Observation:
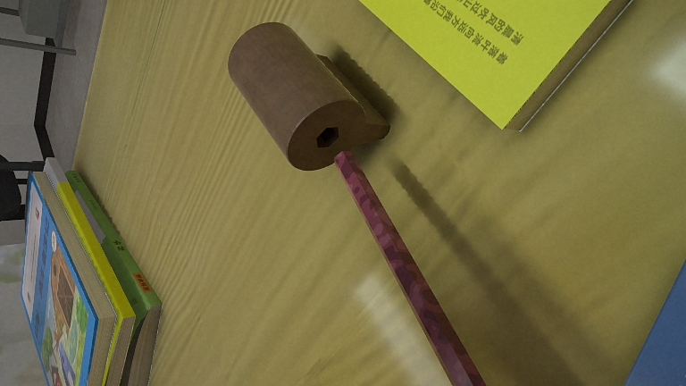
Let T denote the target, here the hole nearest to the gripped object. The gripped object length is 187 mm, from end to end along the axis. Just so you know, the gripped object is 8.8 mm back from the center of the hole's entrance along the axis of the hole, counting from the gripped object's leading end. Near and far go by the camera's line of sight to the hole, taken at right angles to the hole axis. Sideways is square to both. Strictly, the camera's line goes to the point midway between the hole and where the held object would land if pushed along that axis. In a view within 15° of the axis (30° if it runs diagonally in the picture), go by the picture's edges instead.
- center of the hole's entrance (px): (327, 137)
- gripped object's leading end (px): (343, 158)
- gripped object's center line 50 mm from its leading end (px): (412, 283)
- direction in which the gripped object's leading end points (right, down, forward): [-0.37, -0.71, 0.59]
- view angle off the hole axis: 54°
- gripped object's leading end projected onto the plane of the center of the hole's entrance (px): (329, 141)
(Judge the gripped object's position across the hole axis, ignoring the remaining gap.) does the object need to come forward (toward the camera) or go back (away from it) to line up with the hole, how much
forward, 2.4 mm
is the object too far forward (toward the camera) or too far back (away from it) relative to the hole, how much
too far back, 2.4 mm
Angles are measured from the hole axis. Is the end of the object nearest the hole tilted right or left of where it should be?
right
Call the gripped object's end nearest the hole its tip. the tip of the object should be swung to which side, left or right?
left
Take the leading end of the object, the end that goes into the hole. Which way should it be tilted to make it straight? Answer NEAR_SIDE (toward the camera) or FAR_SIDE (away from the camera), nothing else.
NEAR_SIDE
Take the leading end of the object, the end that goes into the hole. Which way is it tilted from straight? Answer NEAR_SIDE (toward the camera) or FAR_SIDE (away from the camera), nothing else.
FAR_SIDE
